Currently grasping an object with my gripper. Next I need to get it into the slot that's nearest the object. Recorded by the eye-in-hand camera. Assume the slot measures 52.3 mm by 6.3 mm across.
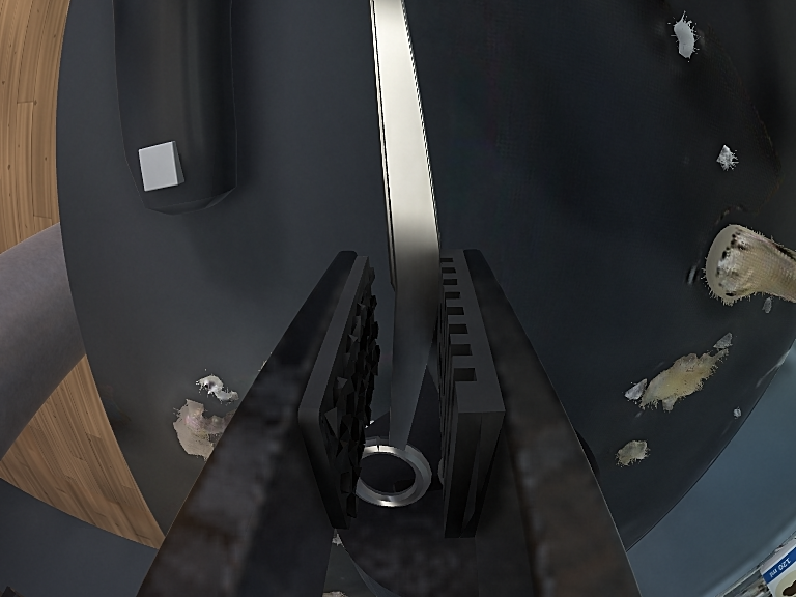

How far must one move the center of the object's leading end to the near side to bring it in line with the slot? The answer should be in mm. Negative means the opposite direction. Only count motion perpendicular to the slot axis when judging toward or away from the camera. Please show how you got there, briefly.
Leading end at (437, 502), slot at (467, 478)
Gap along the axis ≈ 11.7 mm
Pushed straight in, it lands at (439, 520)
Its miss has a component of 41.5 px to the near side
Scale that way ≈ 2.45 px/mm
Offset = 41.5 / 2.45 = 16.9 mm
Final answer: -16.9

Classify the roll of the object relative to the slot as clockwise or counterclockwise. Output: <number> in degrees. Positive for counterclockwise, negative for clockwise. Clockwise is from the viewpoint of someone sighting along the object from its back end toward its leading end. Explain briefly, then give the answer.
Across its leading end, its midline runs from (377, 504) to (497, 497)
Matched to the slot, that would run from (377, 509) to (496, 492)
So it's rolled about 6° clockwise
Final answer: -6

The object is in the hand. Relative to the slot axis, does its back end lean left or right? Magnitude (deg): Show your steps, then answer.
Leading end at (437, 502)
50 mm back along its center line: (425, 373)
If it were straight, that would be at (426, 375)
The difference has a component of 0.6 px left
At about 4.8 px/mm, that's 0.6 / 4.8 = 0.1 mm
Its back end leans asin(0.1 / 50) = 0° that way
Final answer: 0°

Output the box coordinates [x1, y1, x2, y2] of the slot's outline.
[391, 456, 541, 496]

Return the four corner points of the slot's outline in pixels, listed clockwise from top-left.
(391, 481), (536, 456), (541, 470), (392, 496)

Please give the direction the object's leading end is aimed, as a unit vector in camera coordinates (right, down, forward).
[0.12, 0.89, 0.45]

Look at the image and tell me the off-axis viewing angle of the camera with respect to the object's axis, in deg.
32°

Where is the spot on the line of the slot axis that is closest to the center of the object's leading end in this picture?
(468, 457)

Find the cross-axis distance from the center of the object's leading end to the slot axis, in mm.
19.5 mm
